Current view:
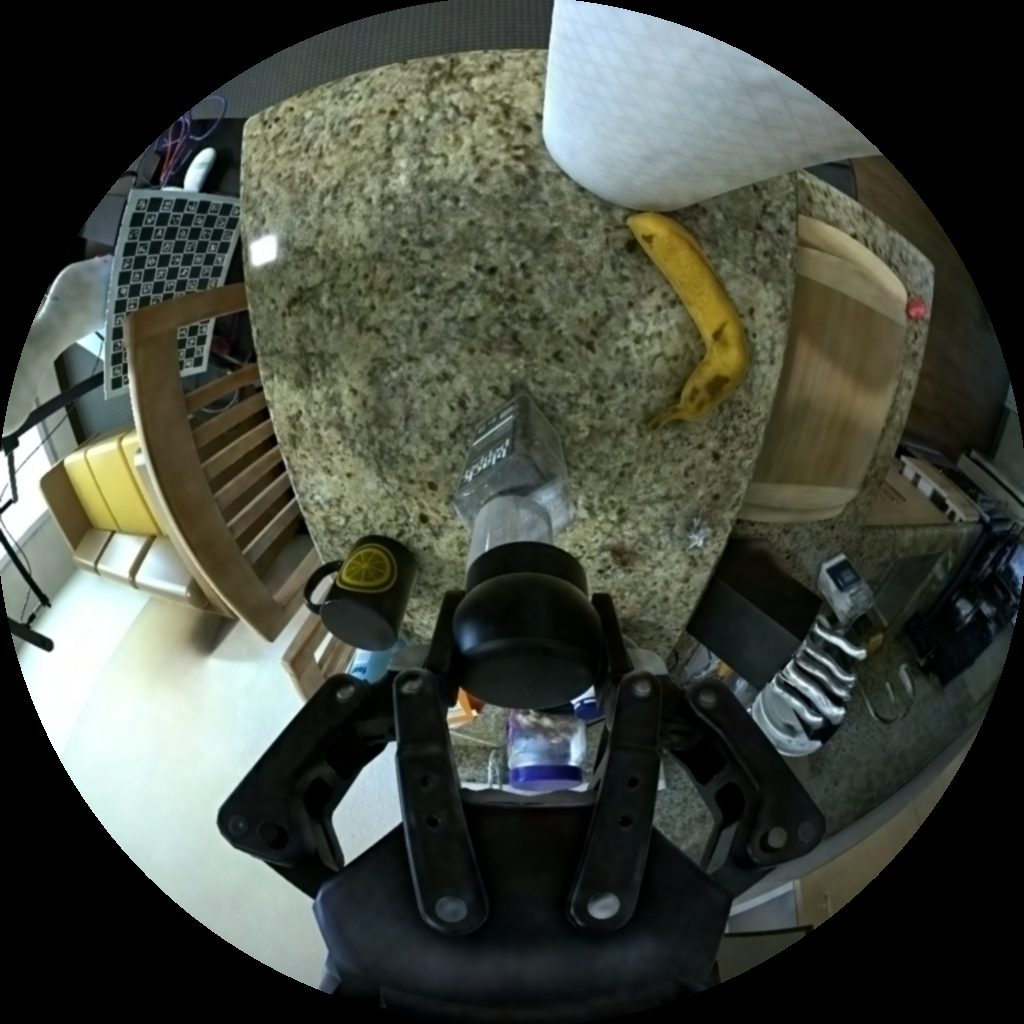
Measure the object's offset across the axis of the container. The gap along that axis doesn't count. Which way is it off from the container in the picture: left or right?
Right
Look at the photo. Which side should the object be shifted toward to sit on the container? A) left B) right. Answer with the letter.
A
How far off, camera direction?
14.7 mm too close to the camera.
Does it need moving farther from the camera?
Yes.
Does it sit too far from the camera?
No.
